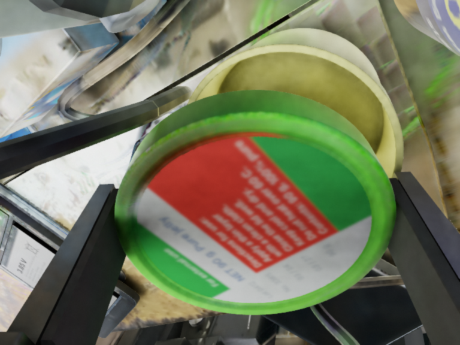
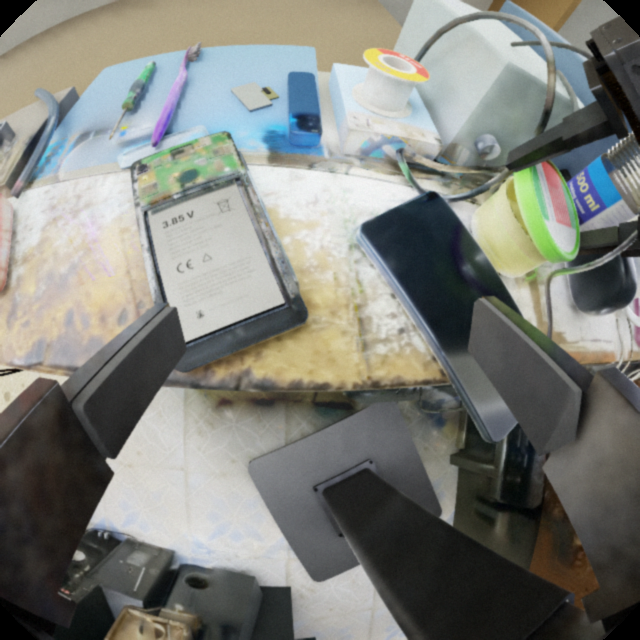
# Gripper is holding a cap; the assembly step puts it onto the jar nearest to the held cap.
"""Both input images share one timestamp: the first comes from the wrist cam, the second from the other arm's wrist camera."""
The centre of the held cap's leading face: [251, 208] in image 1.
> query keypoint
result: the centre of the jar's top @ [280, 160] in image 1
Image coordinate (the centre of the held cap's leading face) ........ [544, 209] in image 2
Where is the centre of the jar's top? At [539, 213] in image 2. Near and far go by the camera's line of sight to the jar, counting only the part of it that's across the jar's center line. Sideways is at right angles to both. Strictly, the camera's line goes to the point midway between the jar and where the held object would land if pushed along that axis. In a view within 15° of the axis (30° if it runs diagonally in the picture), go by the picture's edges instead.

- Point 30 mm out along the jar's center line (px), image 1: [259, 222]
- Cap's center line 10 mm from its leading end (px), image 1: [252, 234]
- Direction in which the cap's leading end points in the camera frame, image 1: [0.03, -0.58, 0.81]
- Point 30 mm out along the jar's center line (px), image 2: [568, 192]
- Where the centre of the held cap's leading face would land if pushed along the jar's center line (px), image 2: [532, 217]
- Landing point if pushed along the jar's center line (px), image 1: [259, 187]
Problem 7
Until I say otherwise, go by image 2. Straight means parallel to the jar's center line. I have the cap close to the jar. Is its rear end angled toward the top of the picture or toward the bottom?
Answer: Bottom
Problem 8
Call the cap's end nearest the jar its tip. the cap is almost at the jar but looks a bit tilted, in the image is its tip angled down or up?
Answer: its tip is angled up.
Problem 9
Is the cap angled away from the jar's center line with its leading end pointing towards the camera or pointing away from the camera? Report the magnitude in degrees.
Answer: 2° towards
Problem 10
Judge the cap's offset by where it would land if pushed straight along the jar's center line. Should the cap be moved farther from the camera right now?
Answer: Yes
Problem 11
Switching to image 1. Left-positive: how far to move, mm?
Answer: -3.0 mm
